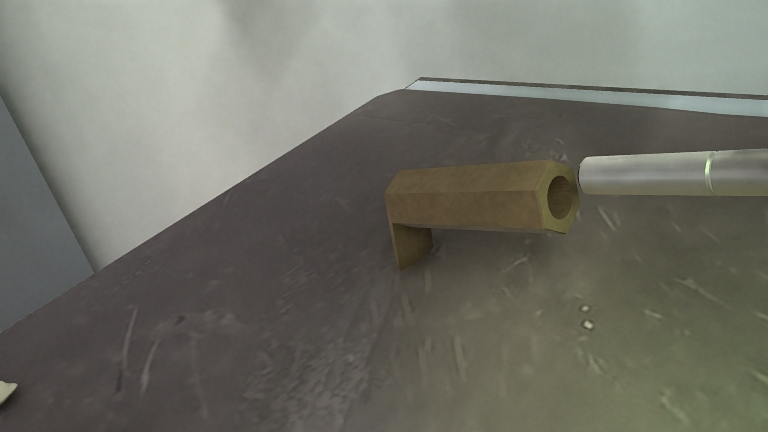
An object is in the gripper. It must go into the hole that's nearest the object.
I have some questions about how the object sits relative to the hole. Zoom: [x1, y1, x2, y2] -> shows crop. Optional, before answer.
[510, 80, 710, 280]
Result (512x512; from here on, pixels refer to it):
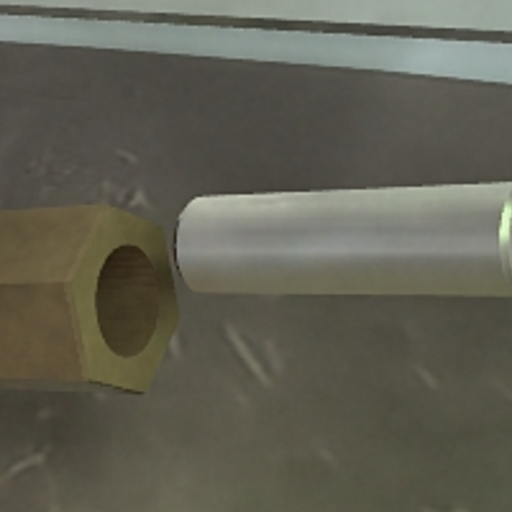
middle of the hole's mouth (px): [128, 301]
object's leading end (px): [193, 245]
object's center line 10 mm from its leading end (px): [312, 242]
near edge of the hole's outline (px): [95, 302]
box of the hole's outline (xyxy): [95, 244, 159, 357]
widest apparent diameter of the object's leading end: 95 px
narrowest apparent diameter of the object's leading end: 49 px
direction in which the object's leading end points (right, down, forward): [-0.65, -0.04, 0.76]
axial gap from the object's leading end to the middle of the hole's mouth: 6.4 mm
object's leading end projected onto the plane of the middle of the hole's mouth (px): [126, 247]
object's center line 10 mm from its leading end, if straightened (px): [311, 239]
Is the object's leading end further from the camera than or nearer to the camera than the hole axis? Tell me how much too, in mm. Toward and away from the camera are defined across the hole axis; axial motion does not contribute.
0.1 mm nearer
